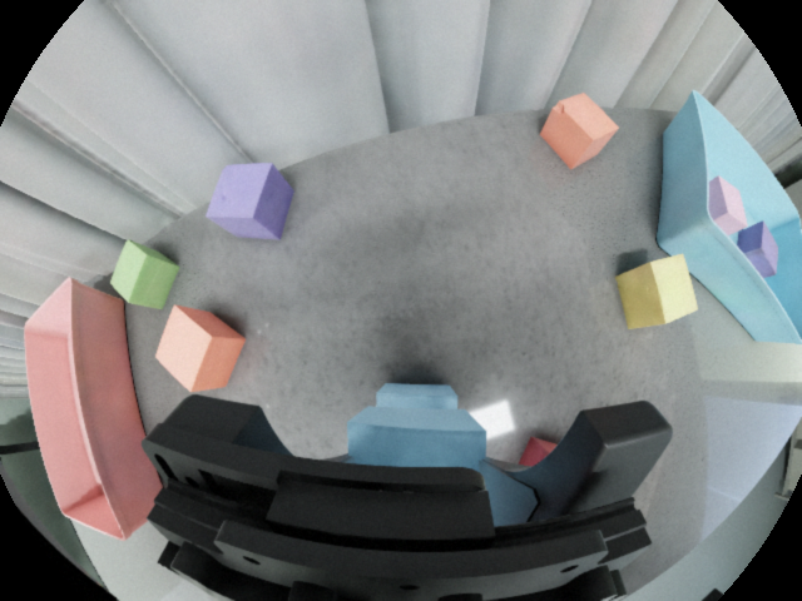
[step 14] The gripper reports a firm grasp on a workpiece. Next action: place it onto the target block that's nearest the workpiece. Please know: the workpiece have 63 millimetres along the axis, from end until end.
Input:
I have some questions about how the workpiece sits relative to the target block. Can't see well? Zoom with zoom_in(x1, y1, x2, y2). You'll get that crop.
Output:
zoom_in(350, 350, 520, 520)
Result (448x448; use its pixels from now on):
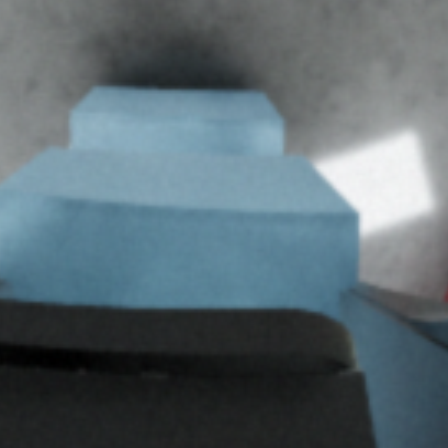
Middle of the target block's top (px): (174, 226)
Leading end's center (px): (172, 271)
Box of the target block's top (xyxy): [66, 110, 285, 330]
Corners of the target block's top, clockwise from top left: (70, 110), (285, 116), (273, 330), (66, 324)
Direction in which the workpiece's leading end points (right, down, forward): [0.06, 0.22, 0.97]
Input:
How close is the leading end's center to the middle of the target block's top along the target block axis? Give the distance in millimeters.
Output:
Can't tell exactly at this size: probably 31 to 54 mm. A closer look would help.
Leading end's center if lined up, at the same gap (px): (171, 268)
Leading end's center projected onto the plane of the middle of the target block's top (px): (174, 230)
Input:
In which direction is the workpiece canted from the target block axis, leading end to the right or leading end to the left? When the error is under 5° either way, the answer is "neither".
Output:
neither
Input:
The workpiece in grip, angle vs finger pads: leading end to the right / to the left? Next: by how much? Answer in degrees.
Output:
0°
